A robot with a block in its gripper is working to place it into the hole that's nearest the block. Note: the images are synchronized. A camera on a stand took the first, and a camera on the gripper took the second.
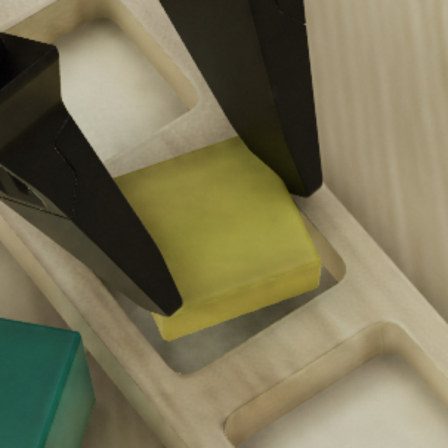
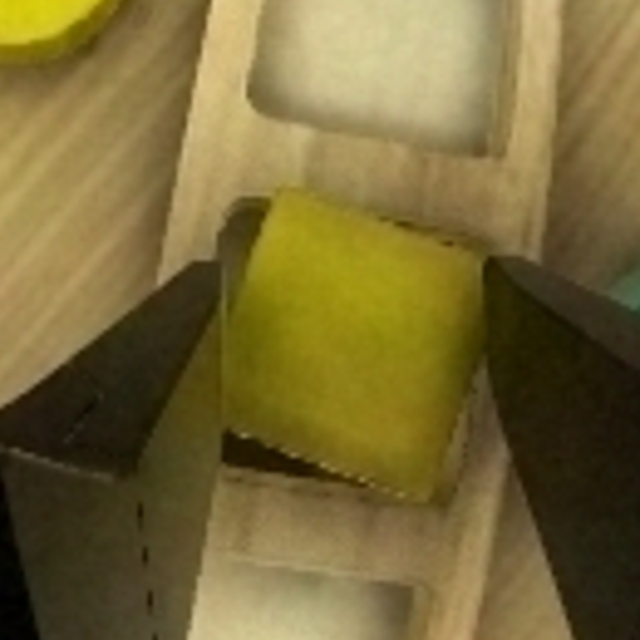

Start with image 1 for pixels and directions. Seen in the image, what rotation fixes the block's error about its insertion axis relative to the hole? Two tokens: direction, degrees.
anticlockwise 12

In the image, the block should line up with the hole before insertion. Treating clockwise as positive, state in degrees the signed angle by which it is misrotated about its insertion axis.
+12°

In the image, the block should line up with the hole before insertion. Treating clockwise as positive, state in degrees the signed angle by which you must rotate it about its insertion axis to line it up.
-12°

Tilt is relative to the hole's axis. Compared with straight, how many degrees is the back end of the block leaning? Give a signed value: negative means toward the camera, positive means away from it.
-6°

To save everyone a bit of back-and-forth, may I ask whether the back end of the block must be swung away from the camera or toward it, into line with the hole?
Away

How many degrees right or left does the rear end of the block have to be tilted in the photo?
6° left.

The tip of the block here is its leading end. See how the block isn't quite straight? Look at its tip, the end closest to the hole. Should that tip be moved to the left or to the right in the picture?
Right

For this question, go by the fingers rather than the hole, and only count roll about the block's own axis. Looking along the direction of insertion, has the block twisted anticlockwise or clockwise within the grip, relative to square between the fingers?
clockwise

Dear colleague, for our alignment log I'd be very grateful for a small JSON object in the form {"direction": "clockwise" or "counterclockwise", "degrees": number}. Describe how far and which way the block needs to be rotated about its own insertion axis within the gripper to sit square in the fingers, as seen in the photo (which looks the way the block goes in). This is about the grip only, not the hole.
{"direction": "counterclockwise", "degrees": 22}

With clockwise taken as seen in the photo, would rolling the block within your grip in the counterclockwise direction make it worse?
No
